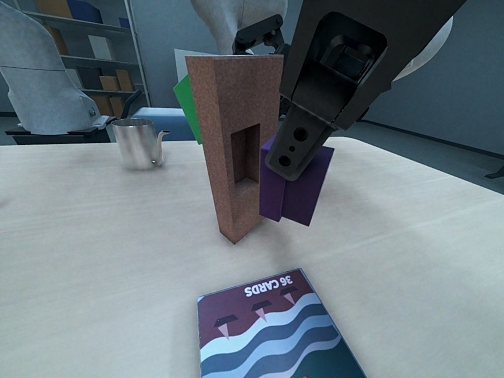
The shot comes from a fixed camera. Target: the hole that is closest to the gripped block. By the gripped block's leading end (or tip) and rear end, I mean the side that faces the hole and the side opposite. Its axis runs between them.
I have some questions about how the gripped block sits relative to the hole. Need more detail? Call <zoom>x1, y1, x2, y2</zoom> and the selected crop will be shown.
<zoom>230, 80, 370, 220</zoom>
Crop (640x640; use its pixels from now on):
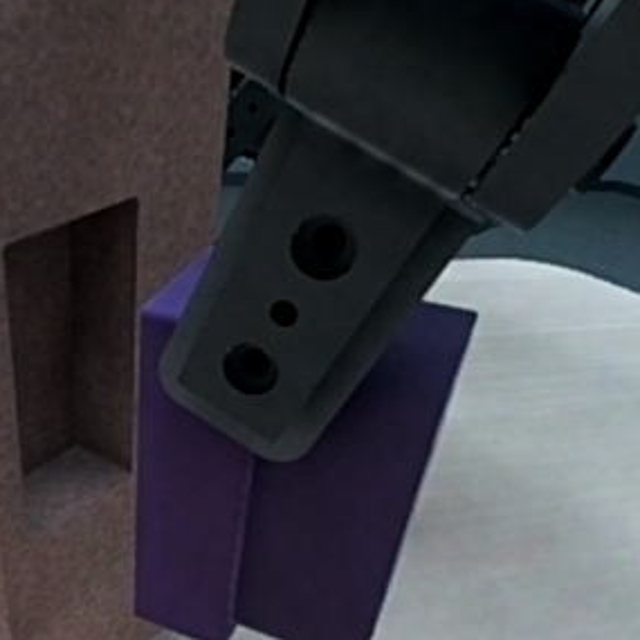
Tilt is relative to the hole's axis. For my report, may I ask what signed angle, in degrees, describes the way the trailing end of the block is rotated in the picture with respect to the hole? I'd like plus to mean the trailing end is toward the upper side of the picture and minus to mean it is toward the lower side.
+9°
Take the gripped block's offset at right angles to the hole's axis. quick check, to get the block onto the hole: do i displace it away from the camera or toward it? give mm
away from the camera, 1.8 mm
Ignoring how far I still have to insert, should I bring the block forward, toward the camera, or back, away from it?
I should bring it back.
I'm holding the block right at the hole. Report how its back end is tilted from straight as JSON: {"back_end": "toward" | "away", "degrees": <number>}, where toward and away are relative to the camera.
{"back_end": "away", "degrees": 11}
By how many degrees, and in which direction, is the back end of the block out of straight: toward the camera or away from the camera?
11°, away from the camera
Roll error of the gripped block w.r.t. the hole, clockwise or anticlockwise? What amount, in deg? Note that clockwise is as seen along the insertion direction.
anticlockwise, 1 degree
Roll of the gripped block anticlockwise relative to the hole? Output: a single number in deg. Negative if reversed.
+1
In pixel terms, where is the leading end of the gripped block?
[176, 437]
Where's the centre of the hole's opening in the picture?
[79, 382]
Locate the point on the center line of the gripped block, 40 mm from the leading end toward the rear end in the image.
[411, 506]
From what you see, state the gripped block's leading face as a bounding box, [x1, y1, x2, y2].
[132, 230, 226, 618]
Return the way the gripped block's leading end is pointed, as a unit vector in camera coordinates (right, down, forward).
[-0.88, -0.30, 0.38]
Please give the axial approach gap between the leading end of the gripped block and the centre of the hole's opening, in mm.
25.6 mm
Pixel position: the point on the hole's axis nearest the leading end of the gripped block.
[184, 432]
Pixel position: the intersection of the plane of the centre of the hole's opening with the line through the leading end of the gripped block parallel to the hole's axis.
[71, 387]
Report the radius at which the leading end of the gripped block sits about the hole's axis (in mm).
2.3 mm
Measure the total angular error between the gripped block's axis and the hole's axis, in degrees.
14 degrees
